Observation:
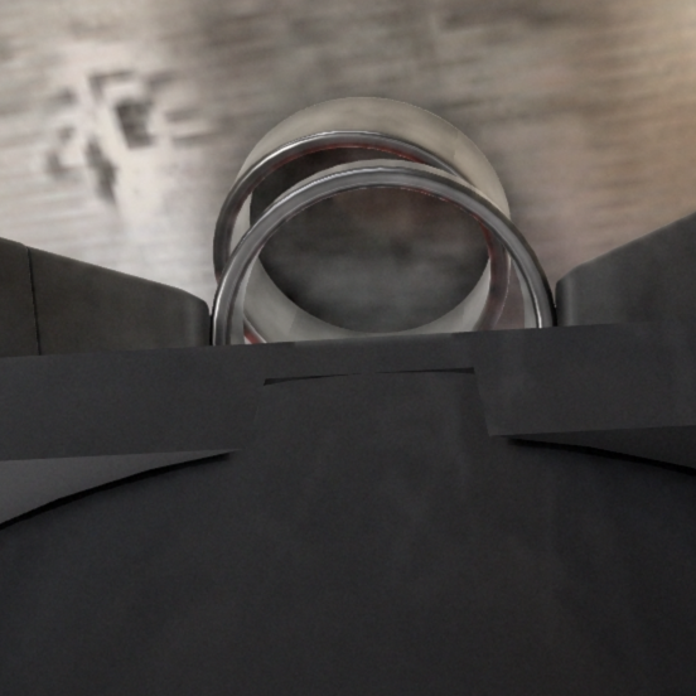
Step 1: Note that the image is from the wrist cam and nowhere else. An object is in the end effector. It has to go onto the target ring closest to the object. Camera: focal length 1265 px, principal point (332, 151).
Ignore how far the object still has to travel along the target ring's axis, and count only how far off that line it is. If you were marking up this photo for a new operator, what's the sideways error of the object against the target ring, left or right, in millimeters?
Right, 4 mm

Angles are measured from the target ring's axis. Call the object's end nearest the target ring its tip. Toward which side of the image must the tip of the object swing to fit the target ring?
Right

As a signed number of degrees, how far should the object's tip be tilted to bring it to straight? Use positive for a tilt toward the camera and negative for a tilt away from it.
+21°

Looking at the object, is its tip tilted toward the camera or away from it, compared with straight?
away

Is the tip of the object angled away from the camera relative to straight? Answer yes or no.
yes
